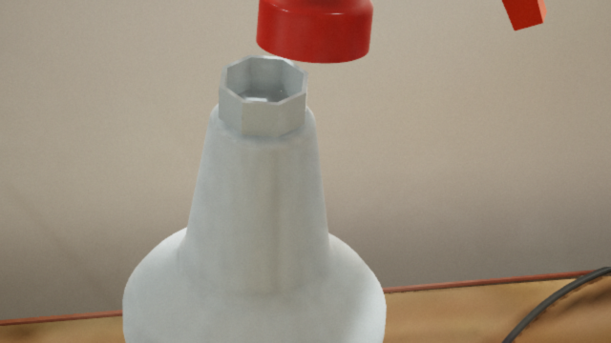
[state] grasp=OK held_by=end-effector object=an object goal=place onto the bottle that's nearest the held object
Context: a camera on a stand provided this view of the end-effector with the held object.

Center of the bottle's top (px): (264, 79)
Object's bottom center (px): (312, 43)
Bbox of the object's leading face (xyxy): [256, 25, 369, 63]
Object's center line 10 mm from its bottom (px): (315, 11)
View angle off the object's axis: 71°
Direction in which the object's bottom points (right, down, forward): [-0.08, 0.92, 0.38]
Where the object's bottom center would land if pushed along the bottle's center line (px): (310, 88)
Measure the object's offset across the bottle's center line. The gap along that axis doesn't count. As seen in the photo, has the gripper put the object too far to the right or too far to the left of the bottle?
It has put it too far to the right.
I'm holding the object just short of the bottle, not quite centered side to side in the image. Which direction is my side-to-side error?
Rightward.
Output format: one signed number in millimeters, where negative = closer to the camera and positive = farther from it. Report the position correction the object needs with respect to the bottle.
3.5
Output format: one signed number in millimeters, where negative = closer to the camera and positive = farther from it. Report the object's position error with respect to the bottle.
-3.5
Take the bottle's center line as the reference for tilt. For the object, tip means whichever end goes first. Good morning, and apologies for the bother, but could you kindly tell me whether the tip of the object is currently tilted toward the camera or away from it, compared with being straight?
Toward
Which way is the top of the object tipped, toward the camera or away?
away
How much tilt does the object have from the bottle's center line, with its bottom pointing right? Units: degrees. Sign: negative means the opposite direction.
-2
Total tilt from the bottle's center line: 14°
